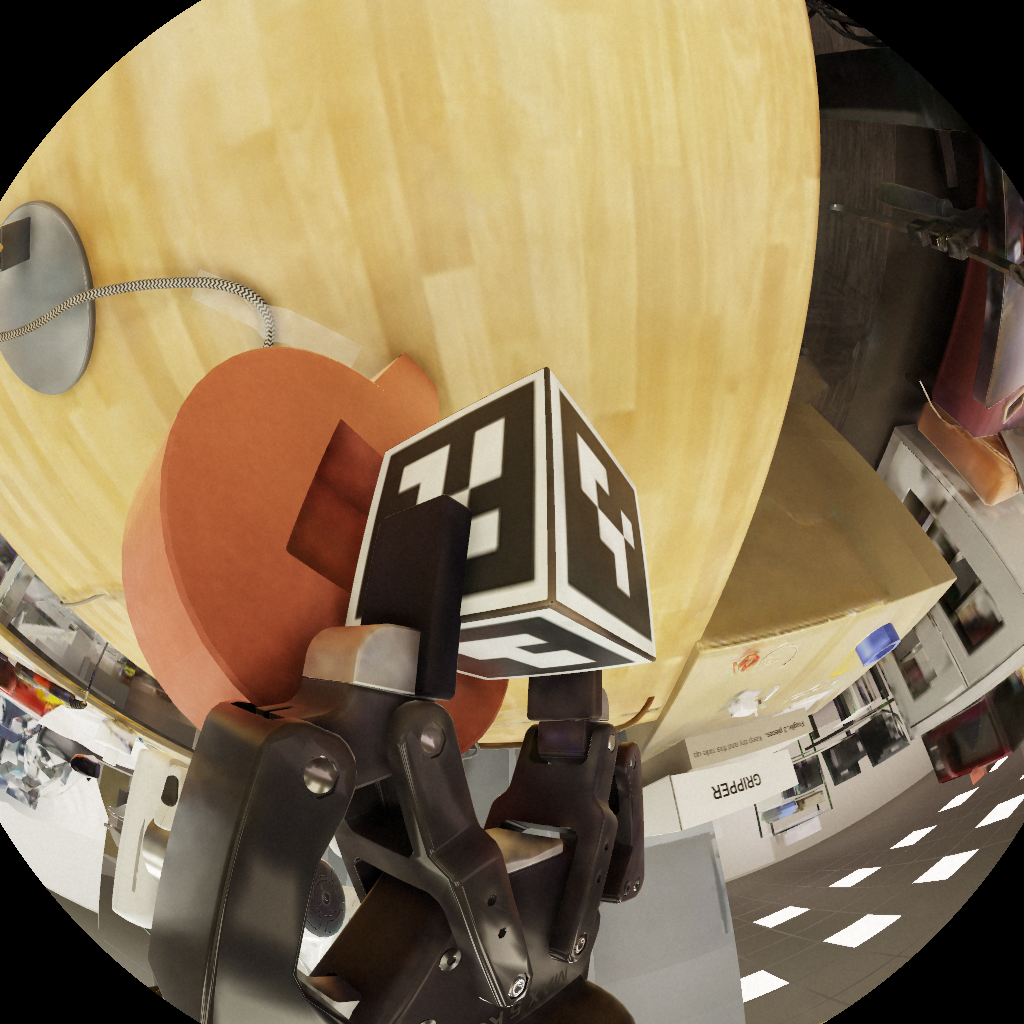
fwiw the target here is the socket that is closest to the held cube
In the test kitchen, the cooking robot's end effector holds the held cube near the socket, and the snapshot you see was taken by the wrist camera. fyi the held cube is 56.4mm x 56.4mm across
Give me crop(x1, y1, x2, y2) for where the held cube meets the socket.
crop(190, 320, 670, 800)
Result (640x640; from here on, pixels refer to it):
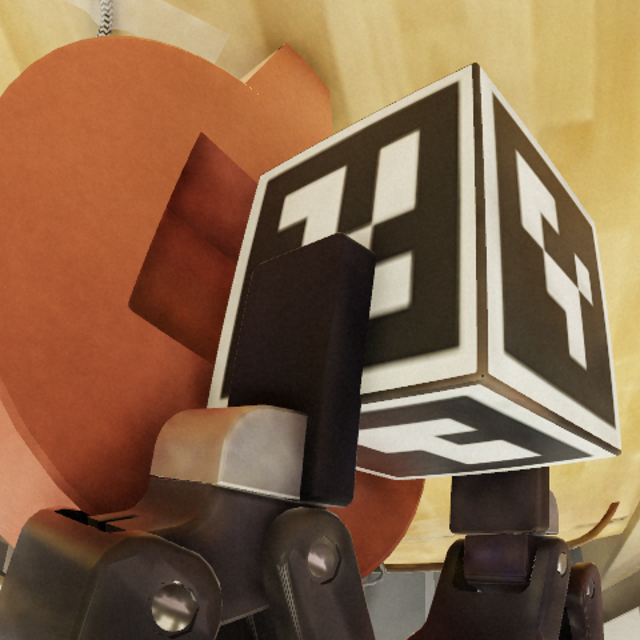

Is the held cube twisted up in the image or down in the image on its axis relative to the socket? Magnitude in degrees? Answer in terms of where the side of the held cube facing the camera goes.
Down, 8°

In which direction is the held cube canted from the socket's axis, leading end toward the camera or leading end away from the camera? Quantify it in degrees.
Away, 11°

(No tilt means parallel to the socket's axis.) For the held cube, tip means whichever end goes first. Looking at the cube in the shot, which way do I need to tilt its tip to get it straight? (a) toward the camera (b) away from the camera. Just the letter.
a

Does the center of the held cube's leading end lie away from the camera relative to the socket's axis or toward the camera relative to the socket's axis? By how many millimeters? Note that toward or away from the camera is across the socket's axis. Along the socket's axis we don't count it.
0 mm

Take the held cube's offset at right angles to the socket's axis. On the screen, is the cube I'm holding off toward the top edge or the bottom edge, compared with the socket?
bottom

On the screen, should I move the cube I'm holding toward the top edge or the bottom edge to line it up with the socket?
top

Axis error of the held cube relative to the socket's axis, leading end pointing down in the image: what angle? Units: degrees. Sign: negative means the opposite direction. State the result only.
-8

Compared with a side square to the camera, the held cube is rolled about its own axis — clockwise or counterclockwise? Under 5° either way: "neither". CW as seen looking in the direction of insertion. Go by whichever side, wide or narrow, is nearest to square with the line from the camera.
Clockwise
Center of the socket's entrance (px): [262, 279]
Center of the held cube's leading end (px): [327, 337]
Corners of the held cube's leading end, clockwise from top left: [258, 174], [407, 281], [395, 480], [201, 423]
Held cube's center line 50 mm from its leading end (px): [528, 281]
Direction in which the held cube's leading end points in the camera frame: [-0.82, 0.28, 0.50]
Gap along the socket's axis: 8 mm
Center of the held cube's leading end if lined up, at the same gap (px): [286, 264]
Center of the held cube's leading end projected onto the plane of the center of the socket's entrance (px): [302, 349]
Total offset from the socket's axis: 19 mm
